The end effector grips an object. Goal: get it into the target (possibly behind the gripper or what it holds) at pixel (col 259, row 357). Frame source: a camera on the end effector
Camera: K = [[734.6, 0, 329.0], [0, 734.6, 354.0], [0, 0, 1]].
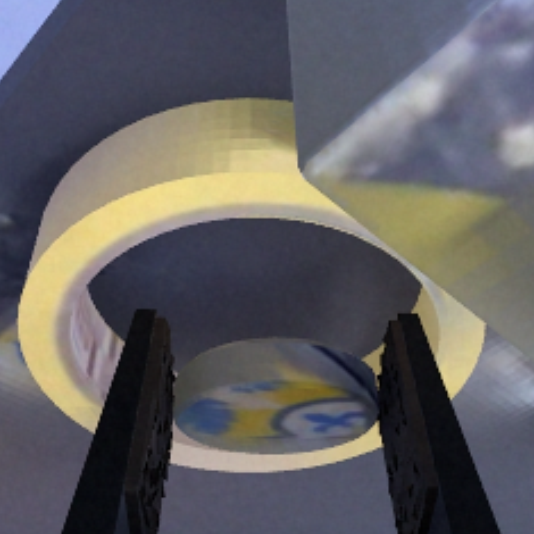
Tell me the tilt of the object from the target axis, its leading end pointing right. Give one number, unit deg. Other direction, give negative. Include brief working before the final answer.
Leading end at [276, 377]
10 mm back along its center line: [277, 420]
If it were straight, that would be at [277, 415]
The difference has a component of 0.8 px left
At about 4.68 px/mm, that's 0.8 / 4.68 = 0.2 mm
Its rear end leans asin(0.2 / 10) = 1° that way, so its leading end points right
So: 1

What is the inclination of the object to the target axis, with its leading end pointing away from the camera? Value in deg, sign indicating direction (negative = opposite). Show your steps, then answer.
Leading end at [276, 377]
10 mm back along its center line: [277, 420]
If it were straight, that would be at [277, 415]
The difference has a component of 6.3 px away from the camera
At about 2.63 px/mm, that's 6.3 / 2.63 = 2.4 mm
Its rear end leans asin(2.4 / 10) = 14° that way, so its leading end points towards the camera
So: -14

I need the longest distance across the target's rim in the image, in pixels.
370 px

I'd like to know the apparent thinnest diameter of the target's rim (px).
235 px

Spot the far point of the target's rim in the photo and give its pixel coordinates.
[262, 453]

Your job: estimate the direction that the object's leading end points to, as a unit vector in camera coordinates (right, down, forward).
[-0.04, -0.90, 0.43]

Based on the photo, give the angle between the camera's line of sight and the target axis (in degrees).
51°

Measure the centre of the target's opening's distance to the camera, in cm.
16.5 cm

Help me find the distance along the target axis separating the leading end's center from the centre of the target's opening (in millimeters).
4.9 mm

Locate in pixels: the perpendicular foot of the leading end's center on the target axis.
[259, 374]

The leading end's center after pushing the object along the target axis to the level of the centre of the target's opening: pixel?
[276, 360]

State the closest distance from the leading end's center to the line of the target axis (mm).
4.0 mm
